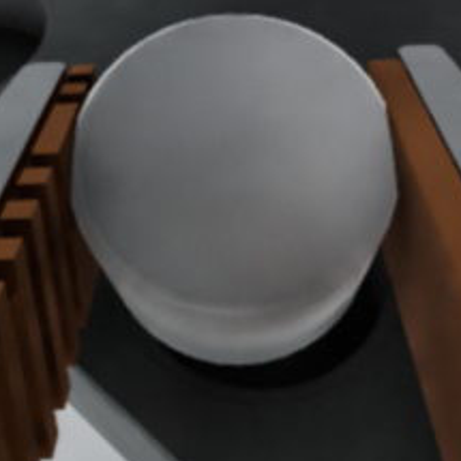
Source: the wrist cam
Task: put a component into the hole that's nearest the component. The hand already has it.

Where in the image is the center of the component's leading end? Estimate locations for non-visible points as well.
(237, 222)
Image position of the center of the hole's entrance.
(259, 259)
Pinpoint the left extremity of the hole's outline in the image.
(132, 262)
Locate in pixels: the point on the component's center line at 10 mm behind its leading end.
(235, 186)
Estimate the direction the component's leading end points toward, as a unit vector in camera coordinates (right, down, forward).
[0.03, 0.52, 0.86]
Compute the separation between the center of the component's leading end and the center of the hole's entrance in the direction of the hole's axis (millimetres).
8.1
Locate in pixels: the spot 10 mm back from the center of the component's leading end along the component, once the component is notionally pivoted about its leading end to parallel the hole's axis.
(234, 160)
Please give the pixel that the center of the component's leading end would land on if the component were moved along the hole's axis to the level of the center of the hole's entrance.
(239, 264)
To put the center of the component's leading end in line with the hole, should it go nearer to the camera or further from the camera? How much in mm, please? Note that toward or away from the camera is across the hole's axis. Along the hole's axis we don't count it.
0.6 mm further
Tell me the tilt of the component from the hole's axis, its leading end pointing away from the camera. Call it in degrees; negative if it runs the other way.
+14
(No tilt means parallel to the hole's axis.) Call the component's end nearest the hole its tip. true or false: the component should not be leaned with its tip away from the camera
true
